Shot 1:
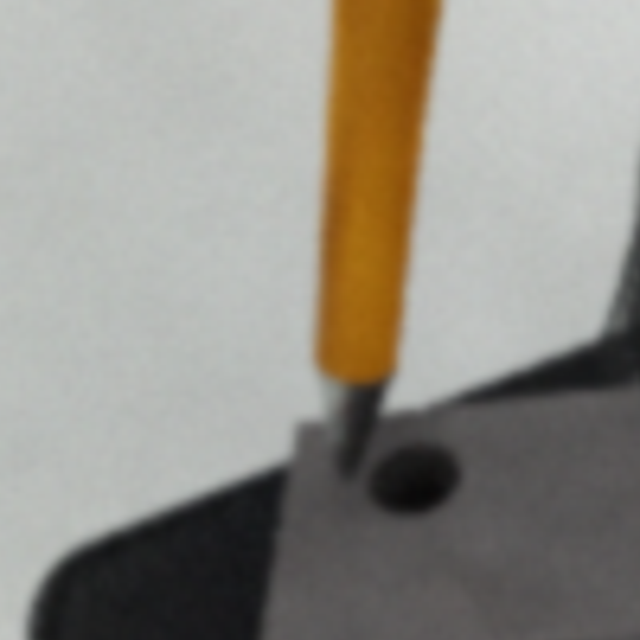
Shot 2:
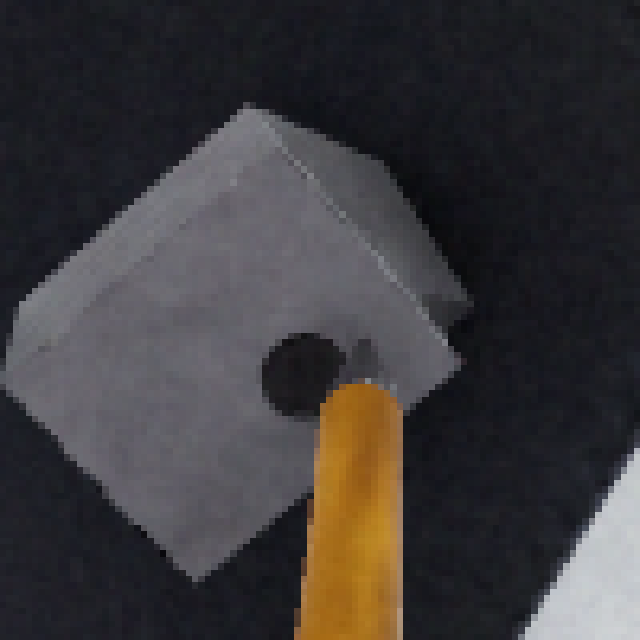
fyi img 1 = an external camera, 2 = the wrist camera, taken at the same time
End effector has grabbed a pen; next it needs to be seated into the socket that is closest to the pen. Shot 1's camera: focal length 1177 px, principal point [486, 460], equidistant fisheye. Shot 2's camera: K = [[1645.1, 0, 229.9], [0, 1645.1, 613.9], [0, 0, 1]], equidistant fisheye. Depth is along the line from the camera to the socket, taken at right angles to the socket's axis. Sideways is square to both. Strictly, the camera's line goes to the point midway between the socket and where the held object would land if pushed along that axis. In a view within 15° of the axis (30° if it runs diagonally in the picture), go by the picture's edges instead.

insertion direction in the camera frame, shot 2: [-0.07, -0.40, 0.91]
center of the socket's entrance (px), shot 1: [414, 478]
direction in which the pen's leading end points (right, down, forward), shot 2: [0.09, -0.61, 0.78]
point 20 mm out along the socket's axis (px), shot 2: [323, 421]
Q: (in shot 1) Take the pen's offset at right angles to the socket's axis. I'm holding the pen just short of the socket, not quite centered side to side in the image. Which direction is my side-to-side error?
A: Leftward.
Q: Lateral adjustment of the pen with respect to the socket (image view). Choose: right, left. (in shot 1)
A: Right
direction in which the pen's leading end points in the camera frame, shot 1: [-0.13, 0.74, 0.66]
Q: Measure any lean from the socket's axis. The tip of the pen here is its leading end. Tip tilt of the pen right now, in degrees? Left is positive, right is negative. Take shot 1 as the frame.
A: +16.9°
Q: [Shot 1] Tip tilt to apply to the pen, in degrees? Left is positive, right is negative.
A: -16.9°
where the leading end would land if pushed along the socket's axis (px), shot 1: [348, 475]
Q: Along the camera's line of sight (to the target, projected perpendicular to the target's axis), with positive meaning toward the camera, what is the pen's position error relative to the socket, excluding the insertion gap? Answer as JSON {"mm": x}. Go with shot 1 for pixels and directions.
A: {"mm": -4}
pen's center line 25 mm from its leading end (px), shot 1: [358, 309]
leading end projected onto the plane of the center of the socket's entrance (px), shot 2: [364, 344]
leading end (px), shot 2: [364, 345]
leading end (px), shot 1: [347, 473]
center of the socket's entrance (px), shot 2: [305, 376]
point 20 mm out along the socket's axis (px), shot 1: [378, 358]
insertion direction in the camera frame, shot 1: [0.16, 0.68, 0.71]
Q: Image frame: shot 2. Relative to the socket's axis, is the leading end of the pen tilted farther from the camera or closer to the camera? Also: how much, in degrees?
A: 9.0 degrees closer
